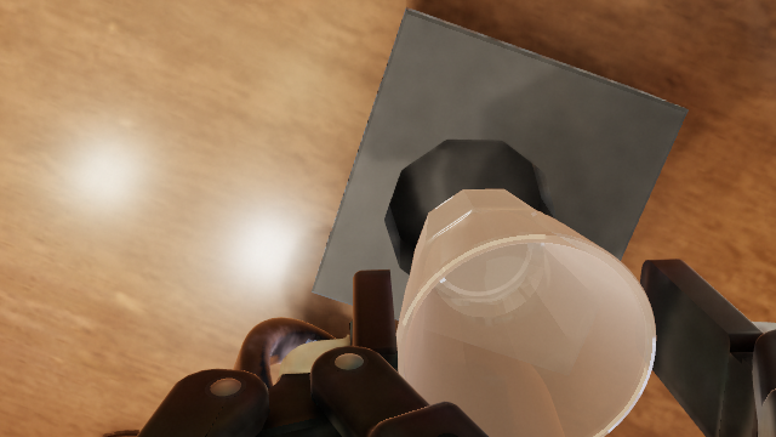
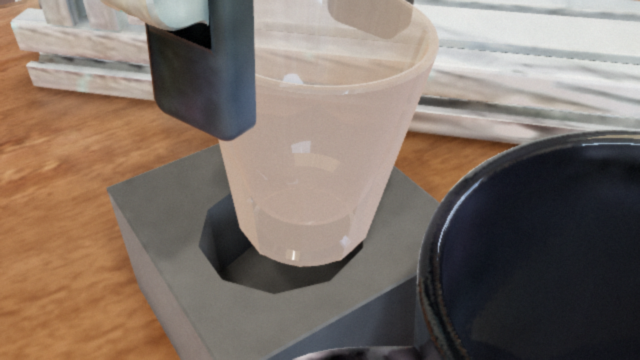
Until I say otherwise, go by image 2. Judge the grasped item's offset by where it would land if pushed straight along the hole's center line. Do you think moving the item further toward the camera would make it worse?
Yes
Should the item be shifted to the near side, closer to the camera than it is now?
No
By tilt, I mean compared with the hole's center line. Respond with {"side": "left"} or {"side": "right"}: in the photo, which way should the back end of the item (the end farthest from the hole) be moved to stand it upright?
{"side": "left"}
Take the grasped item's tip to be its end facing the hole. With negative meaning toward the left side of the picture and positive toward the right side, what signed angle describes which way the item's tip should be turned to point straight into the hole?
+6°
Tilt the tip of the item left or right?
Right
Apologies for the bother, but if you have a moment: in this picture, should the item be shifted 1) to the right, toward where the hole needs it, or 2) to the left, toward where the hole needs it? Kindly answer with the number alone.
2
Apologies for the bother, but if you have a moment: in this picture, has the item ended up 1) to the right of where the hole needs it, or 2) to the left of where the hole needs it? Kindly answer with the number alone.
1
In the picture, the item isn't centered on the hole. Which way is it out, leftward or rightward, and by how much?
Rightward, 6.1 mm
